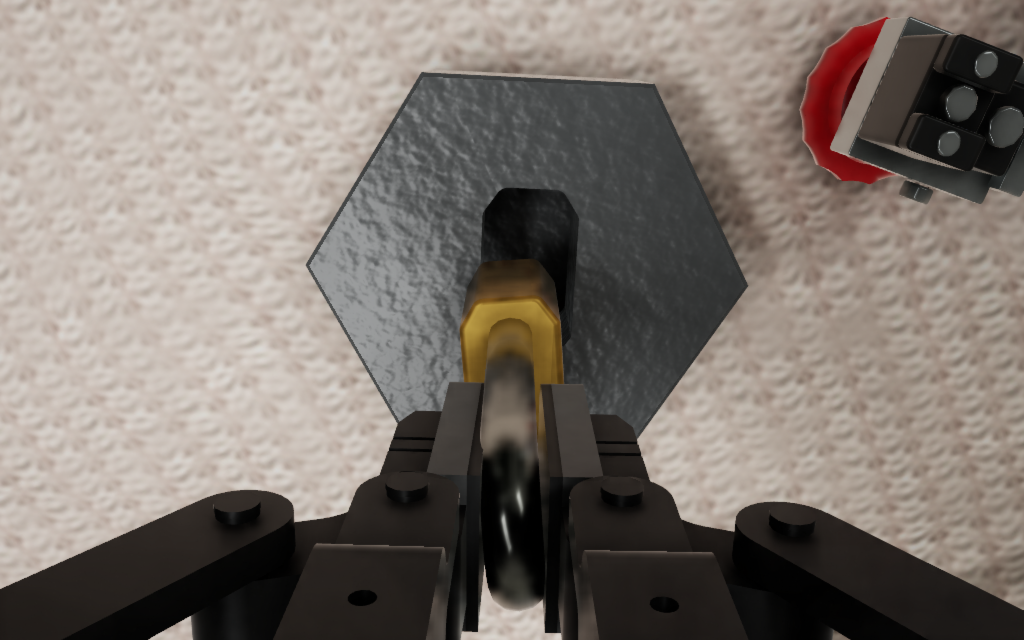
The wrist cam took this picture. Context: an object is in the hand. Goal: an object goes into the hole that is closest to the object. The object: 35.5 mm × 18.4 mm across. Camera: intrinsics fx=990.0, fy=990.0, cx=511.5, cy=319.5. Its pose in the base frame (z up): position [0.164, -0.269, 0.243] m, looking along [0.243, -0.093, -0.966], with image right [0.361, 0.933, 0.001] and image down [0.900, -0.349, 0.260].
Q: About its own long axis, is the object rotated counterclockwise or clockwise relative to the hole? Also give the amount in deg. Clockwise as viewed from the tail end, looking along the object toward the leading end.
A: Counterclockwise, 7°

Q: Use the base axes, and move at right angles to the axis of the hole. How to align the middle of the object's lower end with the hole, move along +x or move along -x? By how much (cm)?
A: -x, 1.11 cm

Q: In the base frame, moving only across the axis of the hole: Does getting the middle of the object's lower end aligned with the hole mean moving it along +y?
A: Yes

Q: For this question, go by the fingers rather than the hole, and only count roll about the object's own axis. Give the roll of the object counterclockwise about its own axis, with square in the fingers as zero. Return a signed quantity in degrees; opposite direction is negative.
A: 5

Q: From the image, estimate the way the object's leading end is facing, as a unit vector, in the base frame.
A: [-0.02, 0.01, -1.00]

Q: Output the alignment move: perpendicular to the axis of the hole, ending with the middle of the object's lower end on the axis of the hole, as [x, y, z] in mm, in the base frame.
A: [-11.1, 7.2, 0.0]

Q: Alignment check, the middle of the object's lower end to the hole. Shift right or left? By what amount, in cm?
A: Right, 0.27 cm

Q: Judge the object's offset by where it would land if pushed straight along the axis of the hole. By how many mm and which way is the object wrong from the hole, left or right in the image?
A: 2.7 mm left

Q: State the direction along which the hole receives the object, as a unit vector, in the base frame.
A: [0.00, 0.00, -1.00]

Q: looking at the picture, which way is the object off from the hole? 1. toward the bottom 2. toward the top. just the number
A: 1

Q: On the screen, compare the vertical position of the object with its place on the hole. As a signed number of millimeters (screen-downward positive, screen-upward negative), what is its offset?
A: +13.0 mm

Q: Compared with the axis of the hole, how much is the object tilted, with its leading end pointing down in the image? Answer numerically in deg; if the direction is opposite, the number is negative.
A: -1

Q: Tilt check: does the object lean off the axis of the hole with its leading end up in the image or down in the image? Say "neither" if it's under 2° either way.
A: neither
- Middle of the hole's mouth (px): (527, 276)
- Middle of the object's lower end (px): (514, 339)
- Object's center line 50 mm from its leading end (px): (514, 430)
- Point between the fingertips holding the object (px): (514, 458)
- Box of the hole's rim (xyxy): [478, 187, 578, 360]
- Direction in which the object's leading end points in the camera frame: [0.00, -0.28, 0.96]
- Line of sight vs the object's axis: 17°

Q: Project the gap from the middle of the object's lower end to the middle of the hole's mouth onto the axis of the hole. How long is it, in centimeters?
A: Can't tell exactly when looking along the axis: probably 0.00 to 2.00 cm. A side view would help.
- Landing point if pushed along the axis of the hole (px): (514, 334)
